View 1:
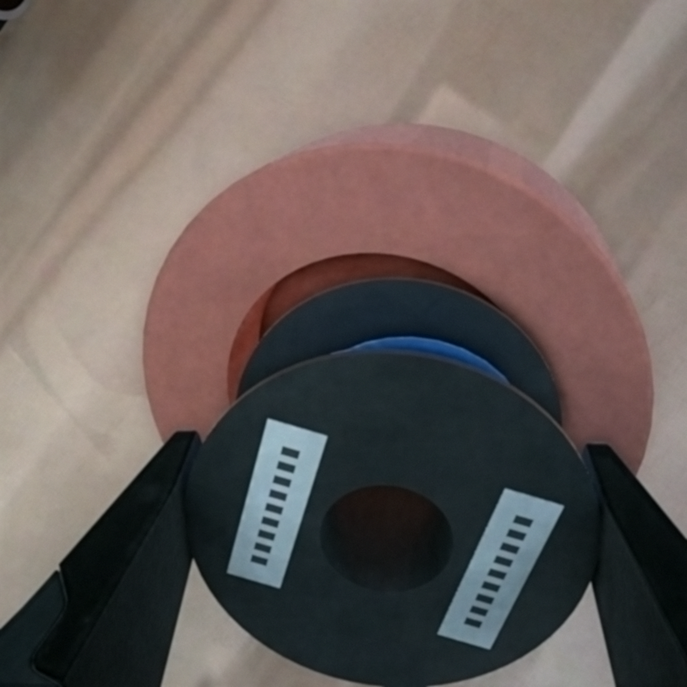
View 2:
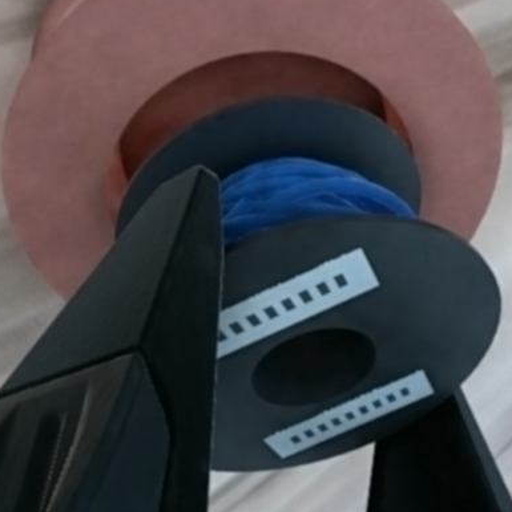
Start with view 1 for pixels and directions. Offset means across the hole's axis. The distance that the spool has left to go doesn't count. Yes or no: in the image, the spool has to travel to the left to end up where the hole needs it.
Yes
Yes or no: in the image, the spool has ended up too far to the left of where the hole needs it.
No
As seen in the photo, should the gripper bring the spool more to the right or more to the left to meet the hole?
It should bring it more to the left.
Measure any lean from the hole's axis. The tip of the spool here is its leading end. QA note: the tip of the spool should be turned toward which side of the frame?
Right
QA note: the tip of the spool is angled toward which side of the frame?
Left
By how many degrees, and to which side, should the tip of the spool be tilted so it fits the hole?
7° to the right
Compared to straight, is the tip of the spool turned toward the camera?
No
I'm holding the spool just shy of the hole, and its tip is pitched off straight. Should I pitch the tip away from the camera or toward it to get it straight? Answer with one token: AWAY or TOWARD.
TOWARD
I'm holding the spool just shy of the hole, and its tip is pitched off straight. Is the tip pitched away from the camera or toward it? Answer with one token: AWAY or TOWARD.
AWAY
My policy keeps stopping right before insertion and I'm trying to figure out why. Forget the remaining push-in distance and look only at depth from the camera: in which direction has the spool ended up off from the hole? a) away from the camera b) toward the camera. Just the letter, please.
a
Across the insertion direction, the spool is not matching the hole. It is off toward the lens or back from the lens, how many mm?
Back from the lens, 1.0 mm.
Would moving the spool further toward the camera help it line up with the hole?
Yes
